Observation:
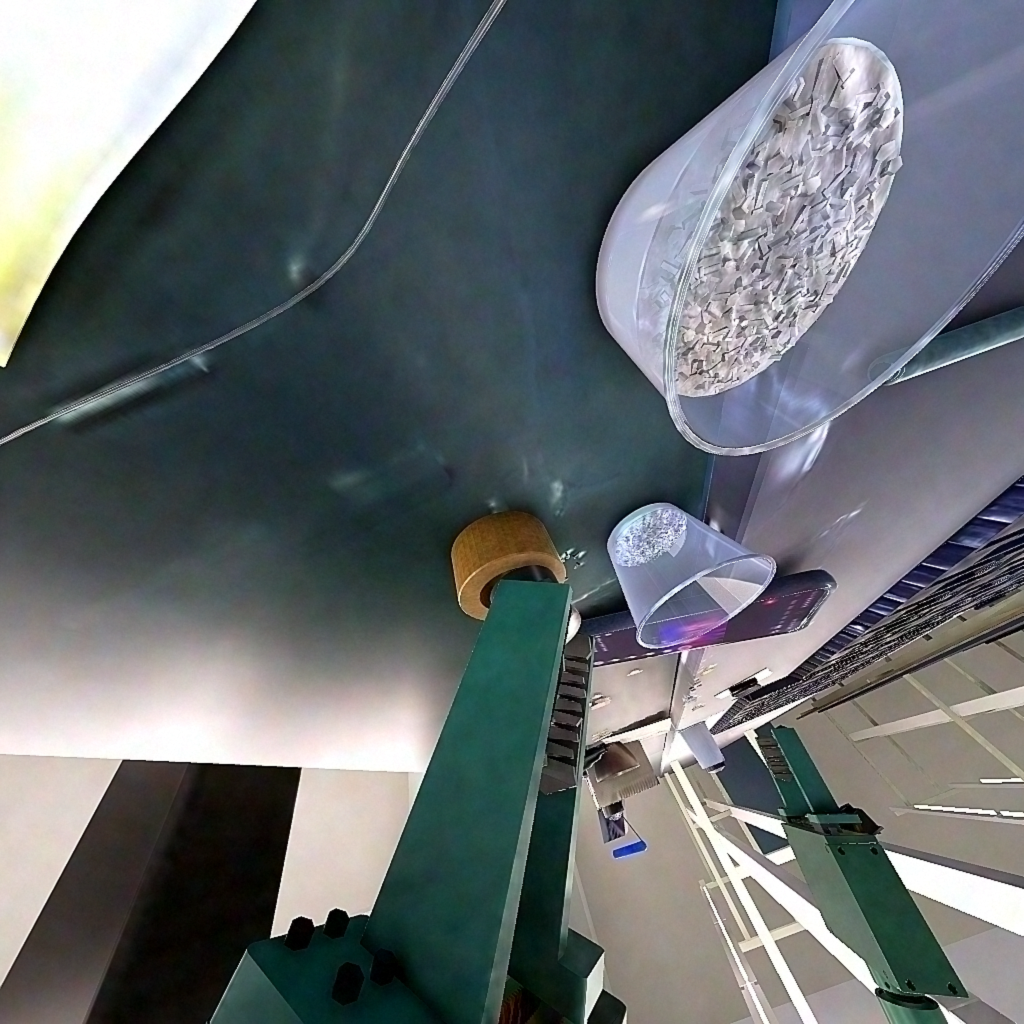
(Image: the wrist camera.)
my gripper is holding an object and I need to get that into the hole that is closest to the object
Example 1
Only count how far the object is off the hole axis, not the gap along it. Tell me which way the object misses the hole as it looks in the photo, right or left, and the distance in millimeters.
Right, 3.6 millimeters
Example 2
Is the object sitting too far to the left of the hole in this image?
No
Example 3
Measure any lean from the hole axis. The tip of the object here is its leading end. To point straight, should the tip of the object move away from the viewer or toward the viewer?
toward
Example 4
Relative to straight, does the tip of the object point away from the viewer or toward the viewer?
away
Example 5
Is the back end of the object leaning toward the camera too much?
Yes
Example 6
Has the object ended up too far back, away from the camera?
No
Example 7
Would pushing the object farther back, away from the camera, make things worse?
No
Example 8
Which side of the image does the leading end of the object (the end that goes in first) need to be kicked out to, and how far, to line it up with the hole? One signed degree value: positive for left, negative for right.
-3°
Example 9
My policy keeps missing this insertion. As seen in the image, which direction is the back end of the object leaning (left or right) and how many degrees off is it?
Right, 3 degrees
